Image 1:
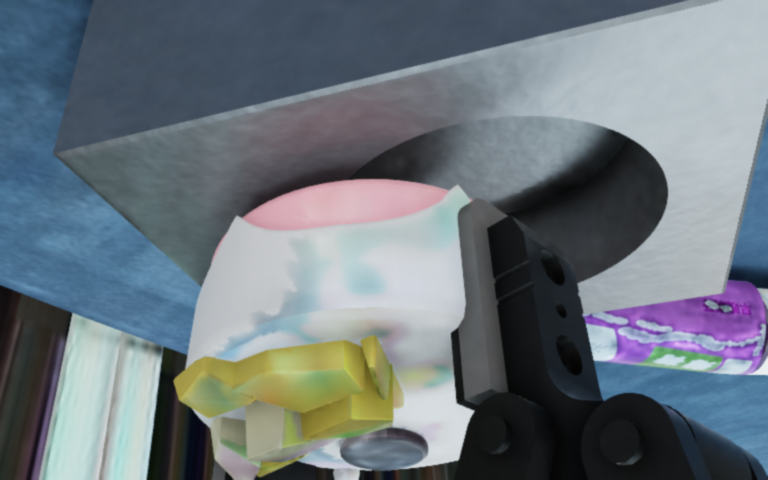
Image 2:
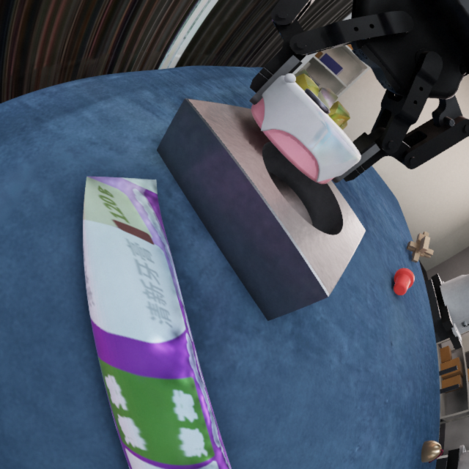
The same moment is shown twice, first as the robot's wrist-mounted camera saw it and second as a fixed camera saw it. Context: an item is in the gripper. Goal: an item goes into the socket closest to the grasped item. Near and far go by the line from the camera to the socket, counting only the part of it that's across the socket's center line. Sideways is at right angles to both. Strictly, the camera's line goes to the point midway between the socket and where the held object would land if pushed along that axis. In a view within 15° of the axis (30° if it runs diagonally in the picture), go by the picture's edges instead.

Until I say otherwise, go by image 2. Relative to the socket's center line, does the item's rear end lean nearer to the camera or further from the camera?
further
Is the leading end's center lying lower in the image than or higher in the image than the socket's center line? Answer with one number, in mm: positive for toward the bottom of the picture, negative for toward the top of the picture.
-26.0
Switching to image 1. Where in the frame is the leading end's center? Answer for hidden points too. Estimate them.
(372, 279)
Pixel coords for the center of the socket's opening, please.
(493, 228)
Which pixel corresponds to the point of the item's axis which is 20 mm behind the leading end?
(372, 363)
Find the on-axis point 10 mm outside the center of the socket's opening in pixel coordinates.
(498, 269)
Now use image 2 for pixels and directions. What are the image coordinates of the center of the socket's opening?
(307, 184)
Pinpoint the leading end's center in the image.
(290, 143)
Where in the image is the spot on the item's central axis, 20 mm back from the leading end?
(313, 122)
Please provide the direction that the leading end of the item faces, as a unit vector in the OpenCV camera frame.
[-0.62, 0.51, 0.60]
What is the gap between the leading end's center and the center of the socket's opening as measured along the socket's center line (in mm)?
7.9 mm
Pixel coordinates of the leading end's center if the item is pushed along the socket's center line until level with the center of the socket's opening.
(282, 151)
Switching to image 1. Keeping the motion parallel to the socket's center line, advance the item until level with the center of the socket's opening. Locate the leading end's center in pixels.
(371, 247)
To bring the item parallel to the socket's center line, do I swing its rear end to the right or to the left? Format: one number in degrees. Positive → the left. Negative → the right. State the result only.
-1
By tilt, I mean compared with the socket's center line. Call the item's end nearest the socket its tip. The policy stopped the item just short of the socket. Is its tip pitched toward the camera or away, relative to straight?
Its tip is pitched away from the camera.
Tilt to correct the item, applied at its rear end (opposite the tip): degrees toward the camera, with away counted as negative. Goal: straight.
-5°
